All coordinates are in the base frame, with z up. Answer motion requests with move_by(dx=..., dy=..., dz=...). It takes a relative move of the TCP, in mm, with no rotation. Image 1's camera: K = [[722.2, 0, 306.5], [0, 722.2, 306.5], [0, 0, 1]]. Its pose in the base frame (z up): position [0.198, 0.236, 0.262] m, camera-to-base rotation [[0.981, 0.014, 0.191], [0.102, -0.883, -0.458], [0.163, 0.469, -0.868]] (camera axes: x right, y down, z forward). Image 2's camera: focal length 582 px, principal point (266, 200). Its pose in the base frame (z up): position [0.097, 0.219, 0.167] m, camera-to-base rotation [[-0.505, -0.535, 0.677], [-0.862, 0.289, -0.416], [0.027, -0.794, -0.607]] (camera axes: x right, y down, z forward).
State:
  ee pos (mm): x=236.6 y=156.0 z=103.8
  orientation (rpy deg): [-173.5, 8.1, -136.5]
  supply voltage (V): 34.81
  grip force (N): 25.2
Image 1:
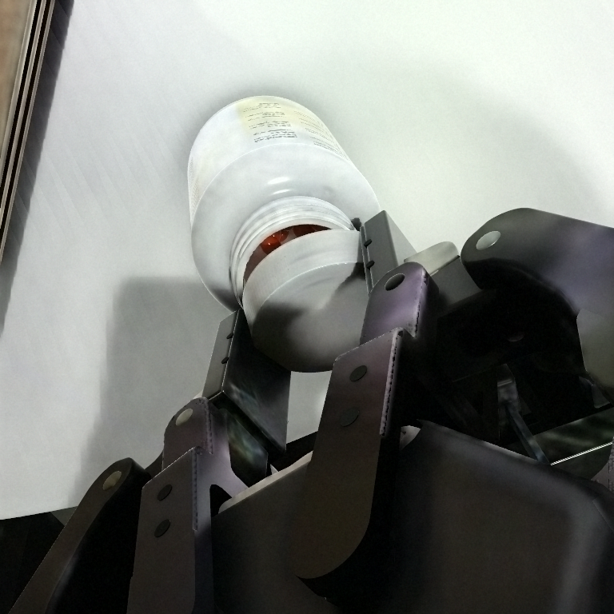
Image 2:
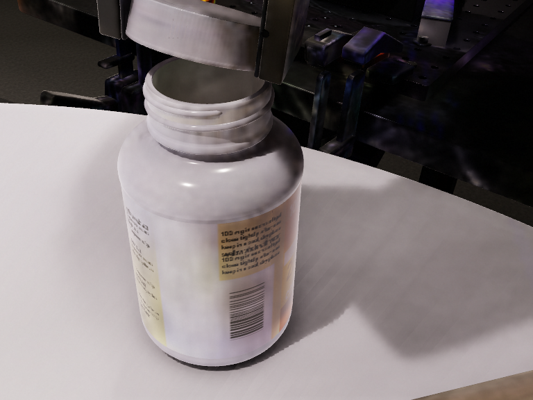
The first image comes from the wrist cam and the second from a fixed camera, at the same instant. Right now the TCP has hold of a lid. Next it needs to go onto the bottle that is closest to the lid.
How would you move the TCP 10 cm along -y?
move_by(dx=0.0, dy=-100.0, dz=0.0)
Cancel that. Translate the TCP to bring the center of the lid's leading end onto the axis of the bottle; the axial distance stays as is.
move_by(dx=-3.3, dy=-1.1, dz=0.0)
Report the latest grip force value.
25.2 N
